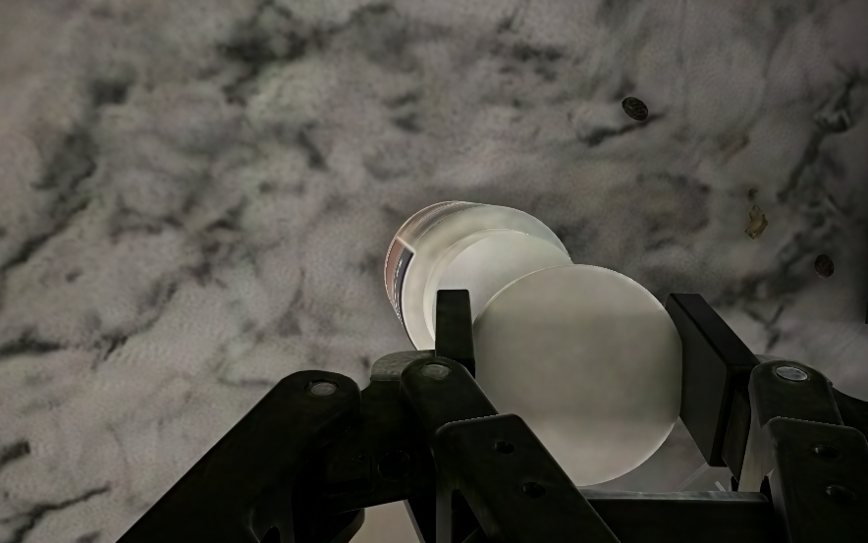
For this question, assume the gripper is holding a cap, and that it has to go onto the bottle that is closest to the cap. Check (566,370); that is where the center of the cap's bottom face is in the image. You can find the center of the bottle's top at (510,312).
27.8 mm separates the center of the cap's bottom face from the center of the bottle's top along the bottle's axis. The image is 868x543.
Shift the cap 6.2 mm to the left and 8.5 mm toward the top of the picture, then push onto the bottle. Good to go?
Not yet. Swing the cap's rear end 6.6 deg to the right and 8.1 deg toward the bottom of the picture, pivoting on its leading end. Then make that move, and push it straight on.
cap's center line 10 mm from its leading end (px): (575,376)
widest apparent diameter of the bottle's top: 160 px
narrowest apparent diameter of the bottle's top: 150 px
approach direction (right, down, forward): [-0.11, -0.17, 0.98]
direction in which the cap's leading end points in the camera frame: [0.01, -0.03, 1.00]
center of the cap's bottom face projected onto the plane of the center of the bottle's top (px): (533,344)
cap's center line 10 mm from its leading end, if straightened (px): (580,382)
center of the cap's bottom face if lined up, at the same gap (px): (540,334)
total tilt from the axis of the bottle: 10.4 deg
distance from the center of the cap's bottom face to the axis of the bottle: 10.5 mm
